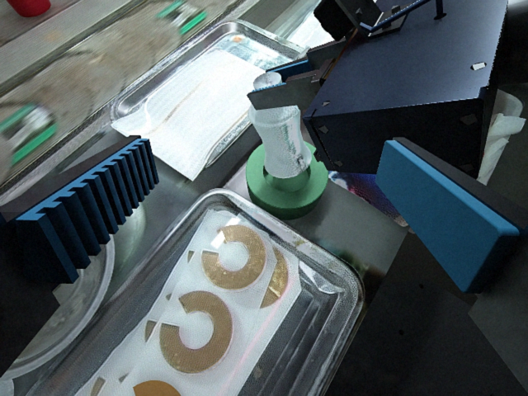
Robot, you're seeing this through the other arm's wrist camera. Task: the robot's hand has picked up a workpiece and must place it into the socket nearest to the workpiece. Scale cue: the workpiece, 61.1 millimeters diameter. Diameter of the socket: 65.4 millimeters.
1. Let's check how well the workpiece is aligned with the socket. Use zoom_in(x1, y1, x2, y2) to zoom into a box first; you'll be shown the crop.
zoom_in(230, 60, 390, 220)
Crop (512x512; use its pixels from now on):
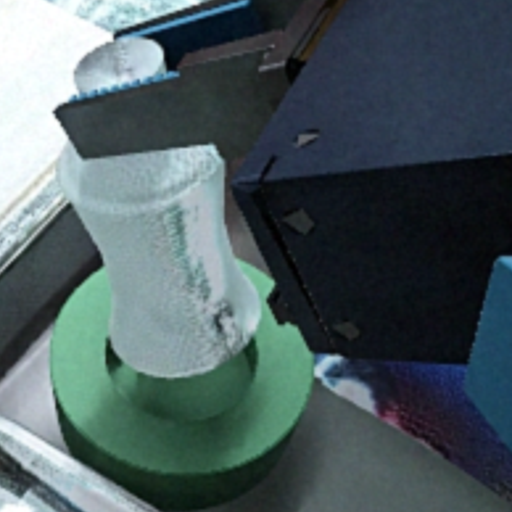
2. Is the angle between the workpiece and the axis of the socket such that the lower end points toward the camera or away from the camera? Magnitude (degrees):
toward, 6°
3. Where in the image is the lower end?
[182, 315]
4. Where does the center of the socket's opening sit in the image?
[181, 352]
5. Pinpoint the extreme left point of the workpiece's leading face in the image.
[108, 319]
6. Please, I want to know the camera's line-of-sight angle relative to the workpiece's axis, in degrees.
42°
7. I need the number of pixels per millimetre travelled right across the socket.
2.3
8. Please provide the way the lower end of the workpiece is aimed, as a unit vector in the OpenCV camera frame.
[0.25, 0.53, 0.81]
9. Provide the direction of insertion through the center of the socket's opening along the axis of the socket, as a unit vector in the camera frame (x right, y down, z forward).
[0.02, 0.42, 0.91]
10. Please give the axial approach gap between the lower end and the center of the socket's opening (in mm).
27.2 mm
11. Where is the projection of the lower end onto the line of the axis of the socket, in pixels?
[185, 317]
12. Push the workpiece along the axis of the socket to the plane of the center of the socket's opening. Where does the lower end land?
[178, 350]
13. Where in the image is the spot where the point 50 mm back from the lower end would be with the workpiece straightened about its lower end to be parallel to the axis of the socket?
[192, 233]
